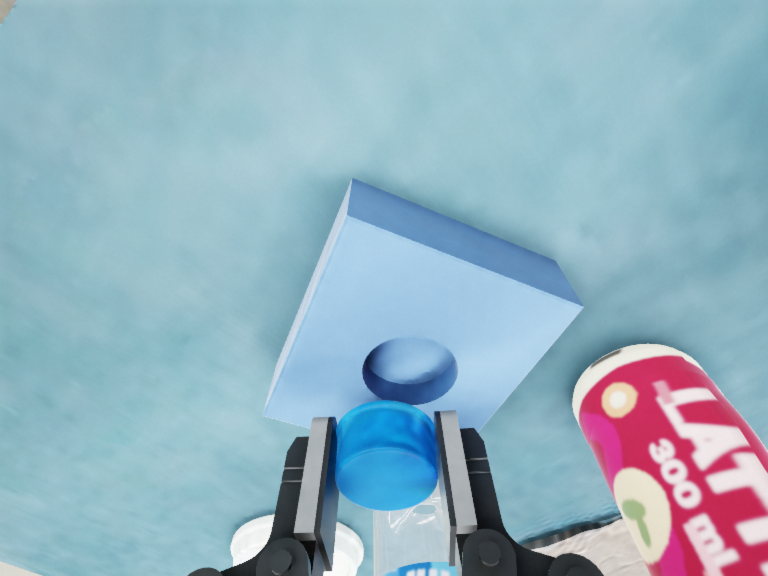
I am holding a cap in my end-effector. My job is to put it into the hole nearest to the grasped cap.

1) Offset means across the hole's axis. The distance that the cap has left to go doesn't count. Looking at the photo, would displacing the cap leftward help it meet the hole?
No
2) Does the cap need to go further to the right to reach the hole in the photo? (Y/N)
Y
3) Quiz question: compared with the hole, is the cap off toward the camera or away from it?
Away from it
